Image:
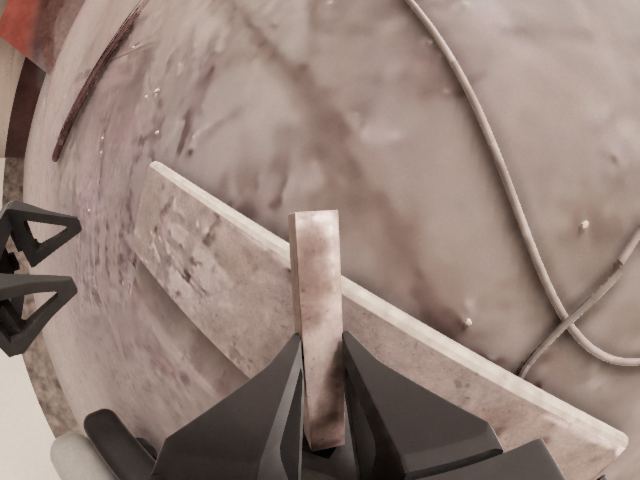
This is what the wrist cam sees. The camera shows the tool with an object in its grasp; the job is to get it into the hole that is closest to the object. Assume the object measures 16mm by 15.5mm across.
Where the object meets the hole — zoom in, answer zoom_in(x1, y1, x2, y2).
zoom_in(240, 300, 420, 480)
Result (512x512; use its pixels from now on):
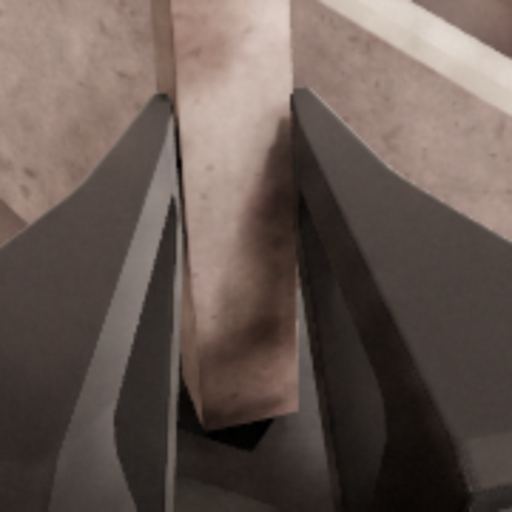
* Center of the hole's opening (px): (226, 406)
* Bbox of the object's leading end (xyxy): [182, 359, 299, 433]
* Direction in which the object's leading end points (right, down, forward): [0.05, 1.00, 0.06]
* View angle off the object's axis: 46.6 degrees
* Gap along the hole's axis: 1.9 mm
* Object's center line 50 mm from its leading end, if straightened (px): (232, 146)
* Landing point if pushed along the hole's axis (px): (238, 402)
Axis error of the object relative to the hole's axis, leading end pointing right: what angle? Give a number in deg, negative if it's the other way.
+1.3
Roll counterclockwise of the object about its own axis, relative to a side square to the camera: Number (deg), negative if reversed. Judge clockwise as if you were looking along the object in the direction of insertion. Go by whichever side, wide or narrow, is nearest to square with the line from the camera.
+14.4
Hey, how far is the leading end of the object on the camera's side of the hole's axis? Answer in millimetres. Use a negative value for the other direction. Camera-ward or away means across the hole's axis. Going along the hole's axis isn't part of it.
-1.0
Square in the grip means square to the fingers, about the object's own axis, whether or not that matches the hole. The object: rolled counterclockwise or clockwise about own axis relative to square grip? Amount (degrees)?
Counterclockwise, 14.9 degrees
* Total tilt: 1.4 degrees
